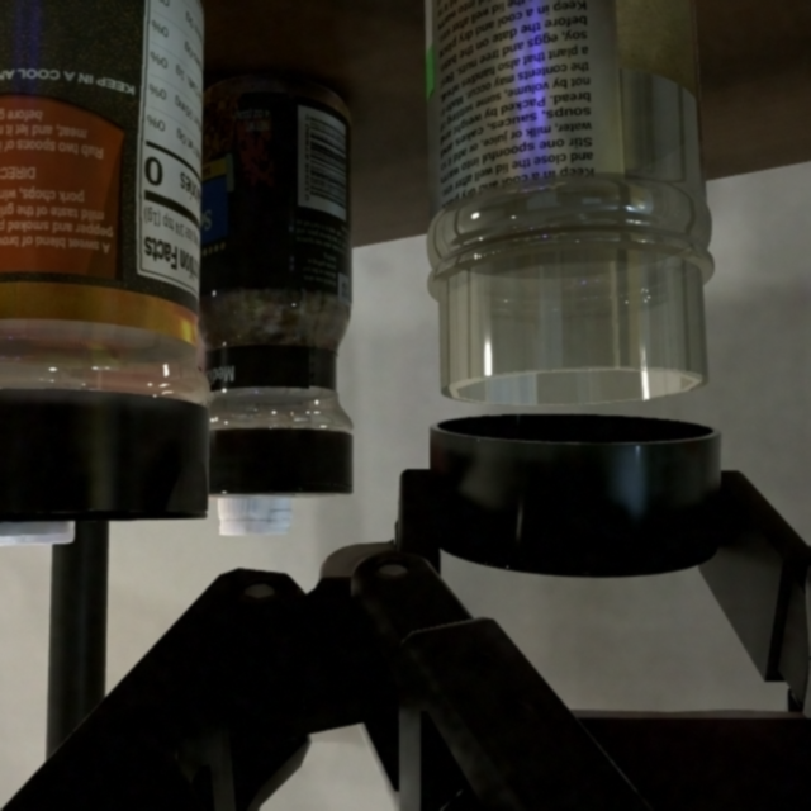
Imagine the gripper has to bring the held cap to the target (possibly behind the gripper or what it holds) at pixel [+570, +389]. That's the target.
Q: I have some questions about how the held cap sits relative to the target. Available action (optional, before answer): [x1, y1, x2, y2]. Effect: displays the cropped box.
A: [361, 160, 811, 610]
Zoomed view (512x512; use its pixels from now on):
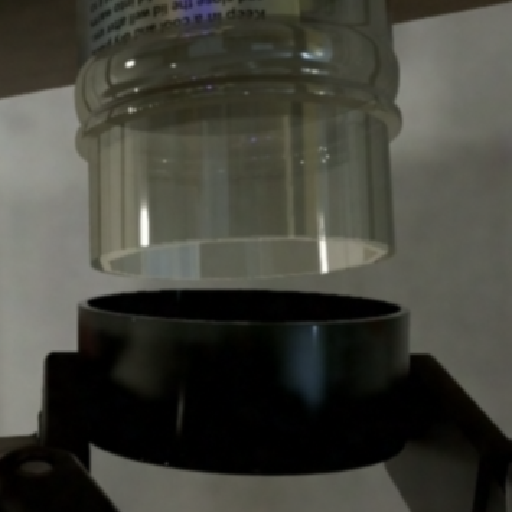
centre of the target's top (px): (238, 261)
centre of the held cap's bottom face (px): (238, 303)
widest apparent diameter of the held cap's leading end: 333 px
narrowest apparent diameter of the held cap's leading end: 34 px
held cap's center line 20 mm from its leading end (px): (237, 420)
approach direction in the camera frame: [-0.01, -0.99, 0.13]
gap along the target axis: 7.3 mm
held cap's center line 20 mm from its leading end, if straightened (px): (243, 423)
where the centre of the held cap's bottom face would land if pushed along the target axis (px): (237, 260)

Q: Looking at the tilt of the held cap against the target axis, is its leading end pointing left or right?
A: right

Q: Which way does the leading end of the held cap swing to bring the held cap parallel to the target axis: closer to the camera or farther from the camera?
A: farther

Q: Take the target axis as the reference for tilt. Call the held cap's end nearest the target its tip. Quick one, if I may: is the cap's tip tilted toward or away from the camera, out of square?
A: Toward
